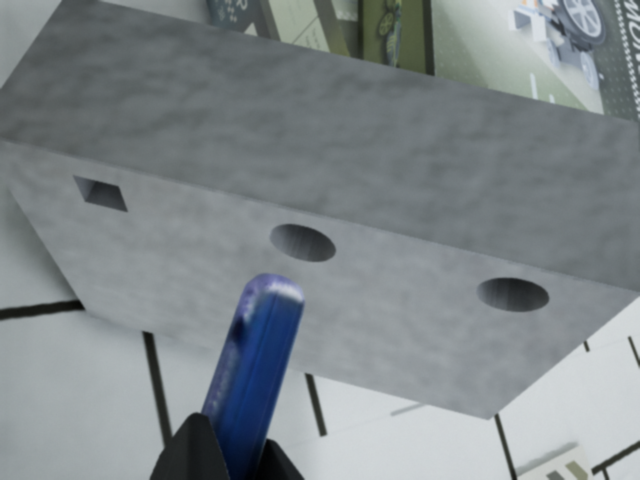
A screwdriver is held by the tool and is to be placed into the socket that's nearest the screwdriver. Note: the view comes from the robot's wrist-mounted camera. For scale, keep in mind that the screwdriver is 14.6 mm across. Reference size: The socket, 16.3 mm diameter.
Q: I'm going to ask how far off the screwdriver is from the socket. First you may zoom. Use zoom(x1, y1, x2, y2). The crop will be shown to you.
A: zoom(70, 100, 450, 480)
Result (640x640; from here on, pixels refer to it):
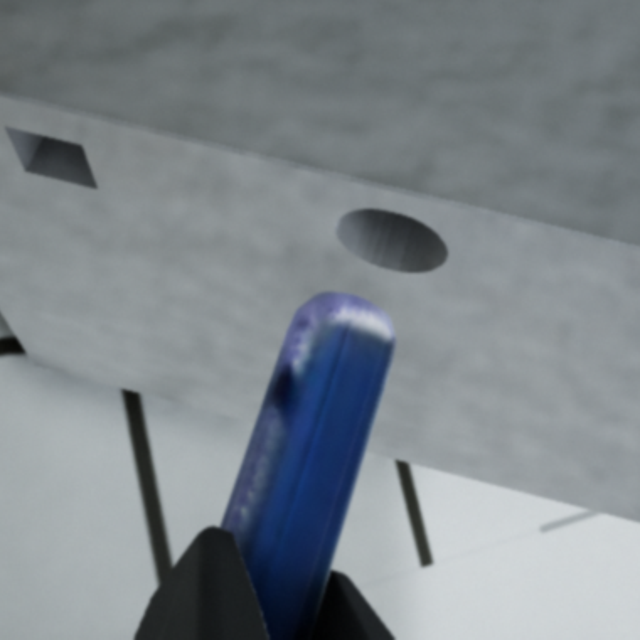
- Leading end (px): (354, 302)
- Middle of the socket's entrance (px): (391, 242)
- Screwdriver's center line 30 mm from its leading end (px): (283, 521)
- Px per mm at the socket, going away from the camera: 3.5
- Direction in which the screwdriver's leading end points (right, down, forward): [0.26, -0.87, 0.42]

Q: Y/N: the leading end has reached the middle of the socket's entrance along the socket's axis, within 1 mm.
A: No
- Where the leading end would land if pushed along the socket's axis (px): (374, 237)
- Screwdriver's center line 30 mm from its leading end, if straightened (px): (287, 518)

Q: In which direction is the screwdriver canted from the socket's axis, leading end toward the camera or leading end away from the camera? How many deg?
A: Toward, 5 degrees

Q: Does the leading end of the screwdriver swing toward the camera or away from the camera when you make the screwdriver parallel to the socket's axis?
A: Away
